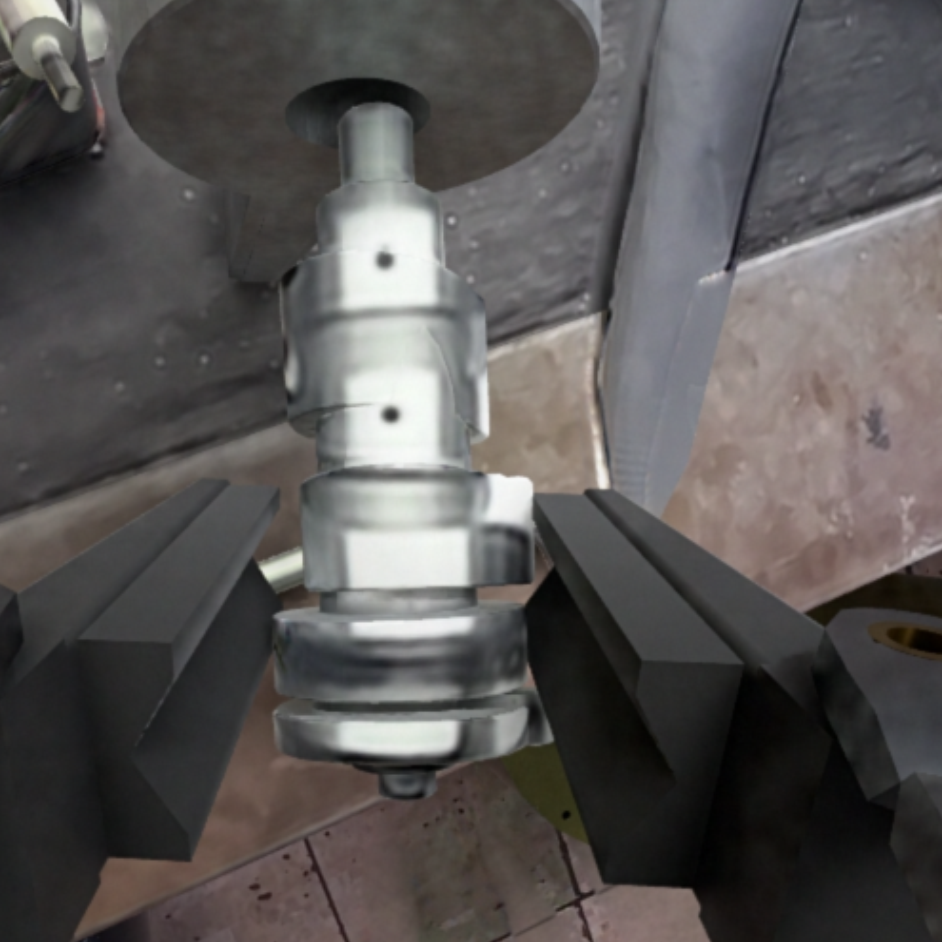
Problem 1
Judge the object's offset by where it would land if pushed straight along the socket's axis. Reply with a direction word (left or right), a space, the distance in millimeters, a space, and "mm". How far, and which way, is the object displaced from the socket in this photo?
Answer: right 2 mm
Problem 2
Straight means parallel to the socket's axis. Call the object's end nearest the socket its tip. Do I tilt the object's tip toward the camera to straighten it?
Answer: Yes.
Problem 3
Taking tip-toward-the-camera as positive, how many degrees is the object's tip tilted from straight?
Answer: -4 degrees
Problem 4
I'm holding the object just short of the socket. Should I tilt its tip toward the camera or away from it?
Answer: Toward the camera.
